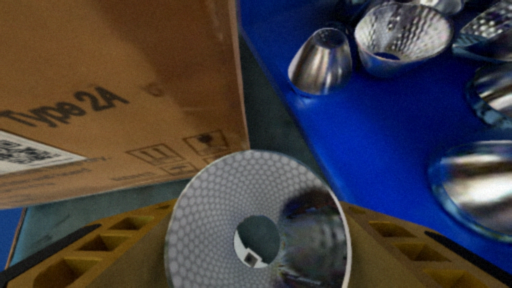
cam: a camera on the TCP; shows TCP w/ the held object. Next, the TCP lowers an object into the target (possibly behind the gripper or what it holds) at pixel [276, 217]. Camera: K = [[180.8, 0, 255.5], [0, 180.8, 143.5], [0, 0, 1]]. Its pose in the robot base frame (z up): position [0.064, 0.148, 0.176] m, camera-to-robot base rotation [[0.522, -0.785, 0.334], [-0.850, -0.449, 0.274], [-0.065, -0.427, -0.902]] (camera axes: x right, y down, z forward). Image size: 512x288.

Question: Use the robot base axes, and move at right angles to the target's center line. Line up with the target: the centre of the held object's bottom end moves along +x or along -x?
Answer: +x

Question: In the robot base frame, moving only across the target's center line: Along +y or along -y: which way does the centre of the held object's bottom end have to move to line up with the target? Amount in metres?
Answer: 0.0042 m -y

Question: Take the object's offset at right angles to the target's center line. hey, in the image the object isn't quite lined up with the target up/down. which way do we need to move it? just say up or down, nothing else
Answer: up

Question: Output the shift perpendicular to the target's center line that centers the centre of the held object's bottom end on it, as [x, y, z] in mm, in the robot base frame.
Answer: [20.4, -4.2, 0.0]

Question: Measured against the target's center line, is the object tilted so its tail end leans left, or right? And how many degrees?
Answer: 4° right

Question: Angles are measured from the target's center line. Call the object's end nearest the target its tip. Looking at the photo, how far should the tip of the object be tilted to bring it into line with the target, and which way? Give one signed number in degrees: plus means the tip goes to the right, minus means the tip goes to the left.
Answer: 4°

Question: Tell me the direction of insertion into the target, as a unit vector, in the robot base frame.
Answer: [0.00, 0.00, -1.00]

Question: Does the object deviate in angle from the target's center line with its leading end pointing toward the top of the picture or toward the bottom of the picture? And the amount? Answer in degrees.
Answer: 10° down

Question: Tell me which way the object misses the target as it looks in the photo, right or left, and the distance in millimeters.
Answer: Left, 14.2 millimeters

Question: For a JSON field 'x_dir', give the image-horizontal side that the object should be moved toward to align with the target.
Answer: right

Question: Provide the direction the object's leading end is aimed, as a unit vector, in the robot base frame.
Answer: [-0.18, -0.04, -0.98]
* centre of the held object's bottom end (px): x=257, y=239
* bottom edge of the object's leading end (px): x=257, y=272
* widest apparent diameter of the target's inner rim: 94 px
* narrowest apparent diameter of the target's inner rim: 85 px
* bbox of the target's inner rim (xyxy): [233, 175, 320, 268]
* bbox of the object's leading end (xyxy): [230, 212, 283, 272]
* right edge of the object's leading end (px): x=283, y=240
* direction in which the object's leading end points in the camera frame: [0.00, 0.58, 0.82]
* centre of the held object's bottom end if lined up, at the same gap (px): x=278, y=213
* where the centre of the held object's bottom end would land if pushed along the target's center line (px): x=259, y=237
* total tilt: 11°
